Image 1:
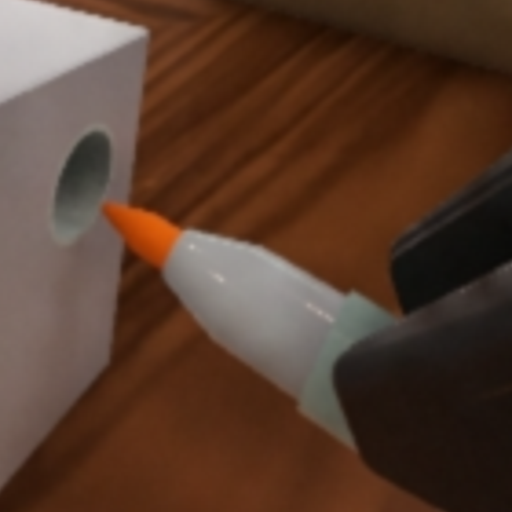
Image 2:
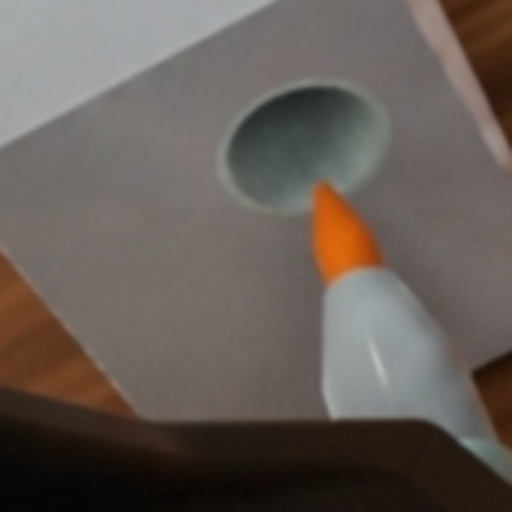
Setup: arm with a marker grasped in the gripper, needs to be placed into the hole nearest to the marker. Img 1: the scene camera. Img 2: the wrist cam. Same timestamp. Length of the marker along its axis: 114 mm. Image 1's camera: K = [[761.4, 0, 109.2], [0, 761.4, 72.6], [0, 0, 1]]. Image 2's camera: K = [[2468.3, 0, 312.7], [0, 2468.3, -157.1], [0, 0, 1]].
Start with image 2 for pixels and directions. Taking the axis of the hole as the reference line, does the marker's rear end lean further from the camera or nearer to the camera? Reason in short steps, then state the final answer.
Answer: If it were straight, the marker would be seen about 46° from end-on
It's seen about 59° from end-on
Its rear end leans 59 - 46 = 13° further from the camera, so its leading end points nearer to the camera
Final answer: further
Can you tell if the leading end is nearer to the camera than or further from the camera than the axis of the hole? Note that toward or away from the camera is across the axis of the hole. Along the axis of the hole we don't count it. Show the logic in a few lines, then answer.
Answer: Image 2: leading end at x=320, y=182, hole at x=304, y=148
Image 1: leading end at x=101, y=204, hole at x=83, y=184
Let g be the gap along the axis, d the offset away from image 2's camera, and s the offset to the right in image 2
s ≈ 0.2 mm
In image 2 it looks 2.8 mm out along the axis: 0.71 g + 0.7 d = 2.8
In image 1 it looks 1.3 mm across the axis (down is positive): 0.92 d - 0.39 s = 1.3
Solving: g = 2.5 mm, d = 1.5 mm
Final answer: further
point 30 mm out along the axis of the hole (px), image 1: x=369, y=289
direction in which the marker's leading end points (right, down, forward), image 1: [-0.80, -0.45, 0.39]
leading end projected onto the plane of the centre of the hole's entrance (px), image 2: x=311, y=160
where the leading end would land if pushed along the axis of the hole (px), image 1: x=82, y=197
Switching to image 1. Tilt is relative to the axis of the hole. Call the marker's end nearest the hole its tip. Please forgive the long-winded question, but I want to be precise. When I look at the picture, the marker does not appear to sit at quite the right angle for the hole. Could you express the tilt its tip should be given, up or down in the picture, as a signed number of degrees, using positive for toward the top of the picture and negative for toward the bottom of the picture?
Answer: -12°
